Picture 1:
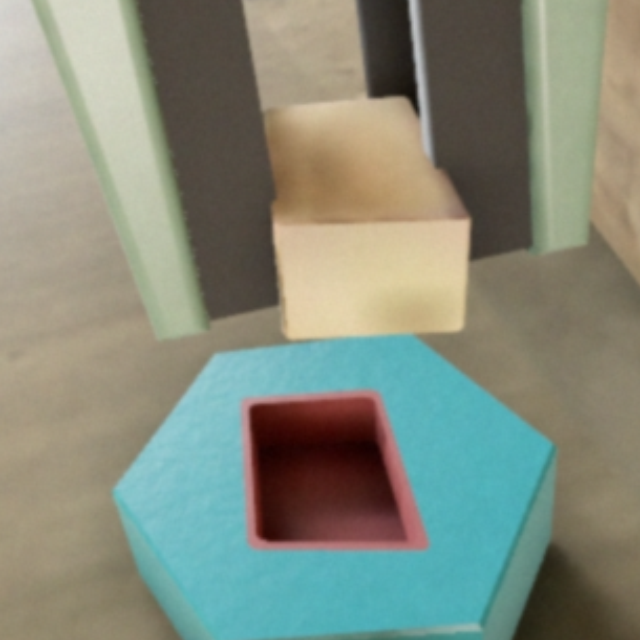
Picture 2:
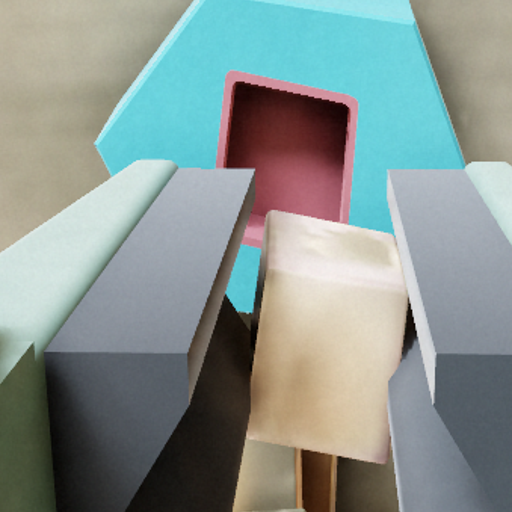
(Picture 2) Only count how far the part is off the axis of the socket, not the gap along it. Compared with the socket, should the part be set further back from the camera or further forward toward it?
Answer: Further forward

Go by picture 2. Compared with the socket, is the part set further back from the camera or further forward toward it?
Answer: Further back

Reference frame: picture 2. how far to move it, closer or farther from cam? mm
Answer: closer, 3 mm

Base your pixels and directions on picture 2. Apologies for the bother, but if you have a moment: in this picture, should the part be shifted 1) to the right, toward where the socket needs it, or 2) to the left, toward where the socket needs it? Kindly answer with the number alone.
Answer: 2
